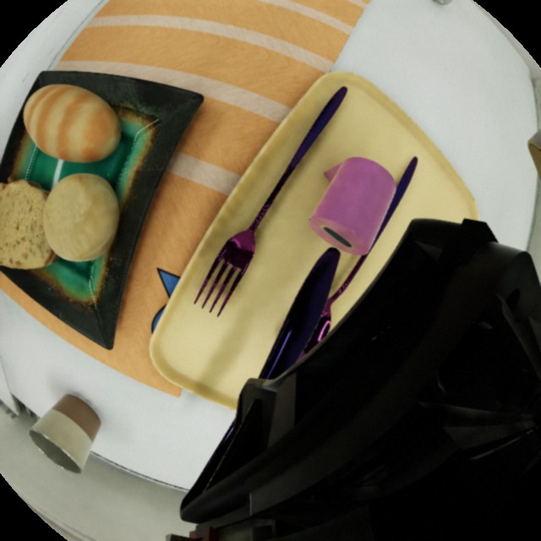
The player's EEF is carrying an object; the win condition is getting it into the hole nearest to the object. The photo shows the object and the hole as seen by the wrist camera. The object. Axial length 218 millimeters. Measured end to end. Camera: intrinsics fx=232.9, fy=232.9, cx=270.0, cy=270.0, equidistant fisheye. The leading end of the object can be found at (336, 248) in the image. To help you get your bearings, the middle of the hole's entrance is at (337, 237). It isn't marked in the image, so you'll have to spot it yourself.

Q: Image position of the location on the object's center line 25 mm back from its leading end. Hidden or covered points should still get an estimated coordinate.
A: (317, 289)
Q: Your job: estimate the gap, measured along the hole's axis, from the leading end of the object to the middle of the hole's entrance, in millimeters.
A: 5
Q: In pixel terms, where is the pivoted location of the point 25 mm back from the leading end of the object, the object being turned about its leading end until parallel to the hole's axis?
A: (313, 287)
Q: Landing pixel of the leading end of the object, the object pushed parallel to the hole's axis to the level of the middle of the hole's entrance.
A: (340, 240)
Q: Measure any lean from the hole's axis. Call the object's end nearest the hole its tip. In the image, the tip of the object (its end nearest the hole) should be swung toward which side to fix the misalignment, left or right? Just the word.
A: right
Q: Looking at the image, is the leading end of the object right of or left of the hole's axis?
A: right
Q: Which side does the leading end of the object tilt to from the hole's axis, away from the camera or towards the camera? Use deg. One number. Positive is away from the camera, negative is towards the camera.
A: -2
